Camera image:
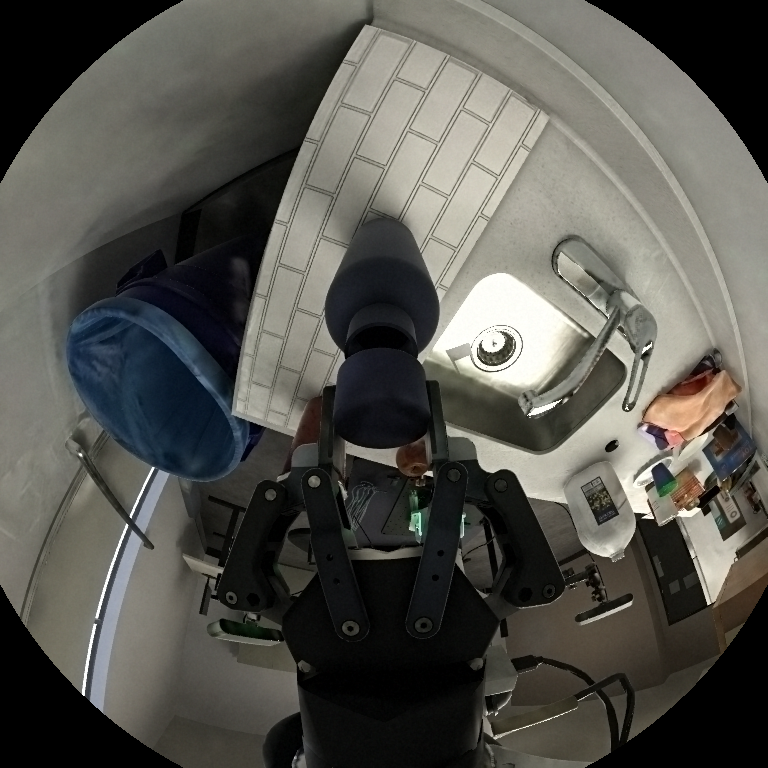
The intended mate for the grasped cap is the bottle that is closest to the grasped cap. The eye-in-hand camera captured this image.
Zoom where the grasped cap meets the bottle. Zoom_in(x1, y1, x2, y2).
zoom_in(270, 240, 470, 440)
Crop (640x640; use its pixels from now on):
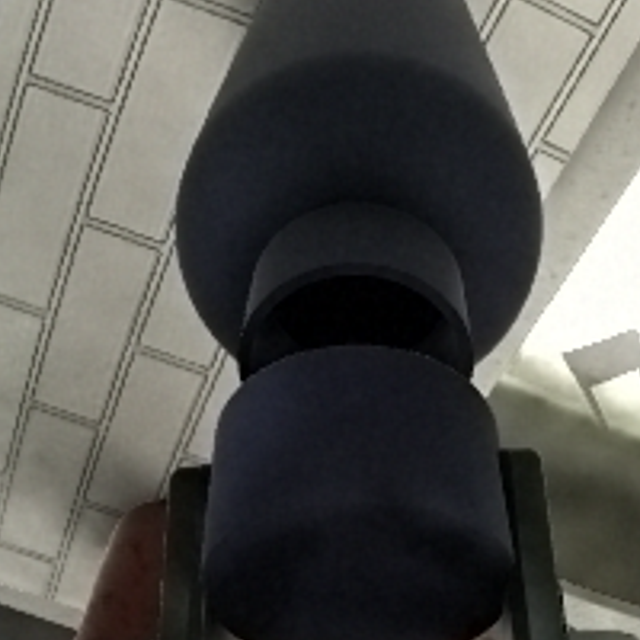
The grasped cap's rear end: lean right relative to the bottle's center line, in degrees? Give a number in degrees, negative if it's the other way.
2
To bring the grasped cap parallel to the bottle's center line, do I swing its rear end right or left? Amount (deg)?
2° left
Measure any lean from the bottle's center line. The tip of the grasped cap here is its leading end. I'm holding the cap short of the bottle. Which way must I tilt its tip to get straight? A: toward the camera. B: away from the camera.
B
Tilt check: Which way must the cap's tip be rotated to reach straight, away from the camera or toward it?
The tip must be rotated 11° away from the camera.
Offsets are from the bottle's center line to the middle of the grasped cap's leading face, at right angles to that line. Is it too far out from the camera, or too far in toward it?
Too far out from the camera, 7 mm.
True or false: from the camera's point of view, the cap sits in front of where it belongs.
False
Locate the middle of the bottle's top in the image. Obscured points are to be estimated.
(355, 367)
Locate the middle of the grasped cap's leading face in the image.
(356, 443)
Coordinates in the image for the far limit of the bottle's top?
(353, 459)
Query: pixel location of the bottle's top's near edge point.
(358, 261)
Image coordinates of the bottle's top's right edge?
(474, 370)
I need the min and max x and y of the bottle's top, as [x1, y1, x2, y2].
[237, 263, 473, 458]
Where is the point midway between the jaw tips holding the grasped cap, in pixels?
(356, 480)
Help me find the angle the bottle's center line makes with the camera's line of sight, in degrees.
34
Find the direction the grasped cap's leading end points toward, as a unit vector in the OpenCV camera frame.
[-0.02, -0.77, 0.64]
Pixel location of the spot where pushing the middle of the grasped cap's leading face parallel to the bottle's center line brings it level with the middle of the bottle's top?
(357, 403)
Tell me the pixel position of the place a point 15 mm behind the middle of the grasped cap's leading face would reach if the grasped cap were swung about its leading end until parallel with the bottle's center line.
(355, 511)
